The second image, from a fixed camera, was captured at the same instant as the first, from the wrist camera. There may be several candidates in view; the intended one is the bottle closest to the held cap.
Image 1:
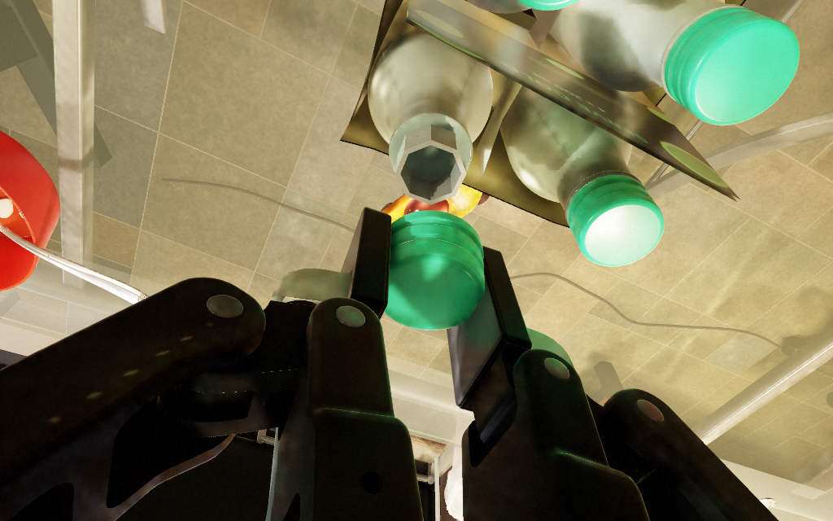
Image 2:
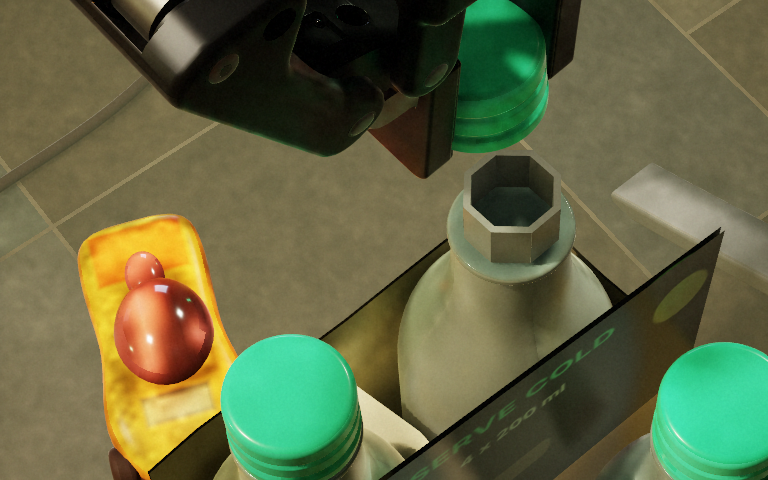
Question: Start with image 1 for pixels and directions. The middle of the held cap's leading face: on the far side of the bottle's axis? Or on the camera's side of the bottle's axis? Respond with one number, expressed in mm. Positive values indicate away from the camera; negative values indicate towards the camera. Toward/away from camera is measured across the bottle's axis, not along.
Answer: 7.0
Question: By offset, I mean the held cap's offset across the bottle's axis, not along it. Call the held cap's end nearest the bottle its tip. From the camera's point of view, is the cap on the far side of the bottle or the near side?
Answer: The far side
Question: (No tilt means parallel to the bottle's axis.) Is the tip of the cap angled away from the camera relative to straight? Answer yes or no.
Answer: no
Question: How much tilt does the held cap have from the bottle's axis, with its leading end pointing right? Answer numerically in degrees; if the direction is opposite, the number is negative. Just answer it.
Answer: 2
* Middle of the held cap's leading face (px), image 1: (430, 251)
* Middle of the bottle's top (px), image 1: (430, 173)
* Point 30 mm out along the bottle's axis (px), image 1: (431, 232)
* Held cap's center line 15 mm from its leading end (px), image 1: (428, 295)
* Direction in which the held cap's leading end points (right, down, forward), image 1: [0.06, -0.67, 0.74]
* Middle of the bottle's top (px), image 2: (512, 190)
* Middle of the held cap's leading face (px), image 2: (479, 98)
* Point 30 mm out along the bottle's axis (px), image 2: (514, 104)
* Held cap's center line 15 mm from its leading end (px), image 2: (474, 46)
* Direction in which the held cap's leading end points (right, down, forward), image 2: [0.10, 0.56, 0.82]
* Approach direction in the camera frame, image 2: [0.04, 0.50, 0.87]
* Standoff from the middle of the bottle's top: 27.8 mm
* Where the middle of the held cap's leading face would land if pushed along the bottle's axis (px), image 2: (479, 178)
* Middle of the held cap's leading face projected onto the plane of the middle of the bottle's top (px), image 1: (430, 195)
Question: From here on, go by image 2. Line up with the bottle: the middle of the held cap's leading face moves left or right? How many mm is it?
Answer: Right, 6.4 mm
